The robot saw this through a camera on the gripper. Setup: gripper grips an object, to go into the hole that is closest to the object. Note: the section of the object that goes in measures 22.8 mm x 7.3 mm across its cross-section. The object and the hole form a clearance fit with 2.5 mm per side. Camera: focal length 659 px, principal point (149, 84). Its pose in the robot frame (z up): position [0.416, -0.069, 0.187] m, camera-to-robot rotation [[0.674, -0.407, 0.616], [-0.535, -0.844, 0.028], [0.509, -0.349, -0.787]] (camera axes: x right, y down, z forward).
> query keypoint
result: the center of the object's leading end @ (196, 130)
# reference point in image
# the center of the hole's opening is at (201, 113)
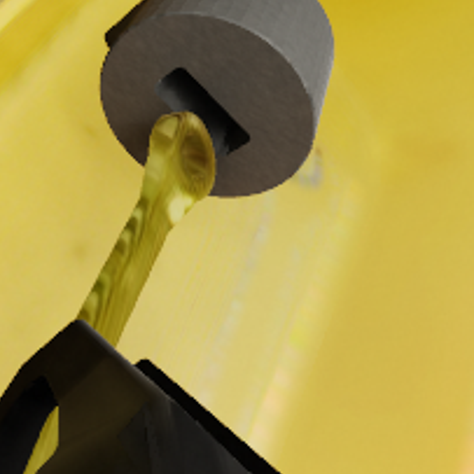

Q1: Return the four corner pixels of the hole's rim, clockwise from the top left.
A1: (150, 87), (180, 64), (253, 139), (220, 158)
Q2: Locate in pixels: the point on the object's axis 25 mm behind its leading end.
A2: (165, 192)
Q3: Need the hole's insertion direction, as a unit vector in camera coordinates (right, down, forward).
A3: [0.34, -0.53, 0.78]
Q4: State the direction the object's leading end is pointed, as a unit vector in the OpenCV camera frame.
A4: [0.35, -0.54, 0.77]
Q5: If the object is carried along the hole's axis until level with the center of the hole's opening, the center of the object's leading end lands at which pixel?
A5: (197, 127)
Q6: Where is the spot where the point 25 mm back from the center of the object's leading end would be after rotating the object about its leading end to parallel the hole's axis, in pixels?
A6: (166, 191)
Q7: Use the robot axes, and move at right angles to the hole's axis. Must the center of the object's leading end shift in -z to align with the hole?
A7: No
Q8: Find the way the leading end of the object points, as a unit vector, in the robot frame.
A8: [0.93, 0.29, -0.24]
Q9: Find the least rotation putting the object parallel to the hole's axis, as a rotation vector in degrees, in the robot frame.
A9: [0, 1, 0]
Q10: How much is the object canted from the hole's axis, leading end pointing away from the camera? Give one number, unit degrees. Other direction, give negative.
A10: -1
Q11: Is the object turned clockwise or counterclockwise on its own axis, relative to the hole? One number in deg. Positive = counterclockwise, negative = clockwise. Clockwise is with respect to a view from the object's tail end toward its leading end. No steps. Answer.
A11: -20
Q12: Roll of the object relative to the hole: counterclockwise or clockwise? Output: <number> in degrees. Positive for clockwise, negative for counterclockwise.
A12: 20
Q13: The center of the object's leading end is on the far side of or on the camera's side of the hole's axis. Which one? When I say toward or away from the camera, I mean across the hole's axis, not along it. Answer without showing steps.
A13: Far side
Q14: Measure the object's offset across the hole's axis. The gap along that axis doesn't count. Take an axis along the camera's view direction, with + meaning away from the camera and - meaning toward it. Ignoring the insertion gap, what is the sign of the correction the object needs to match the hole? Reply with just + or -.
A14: -
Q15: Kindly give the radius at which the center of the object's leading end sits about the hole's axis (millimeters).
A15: 5
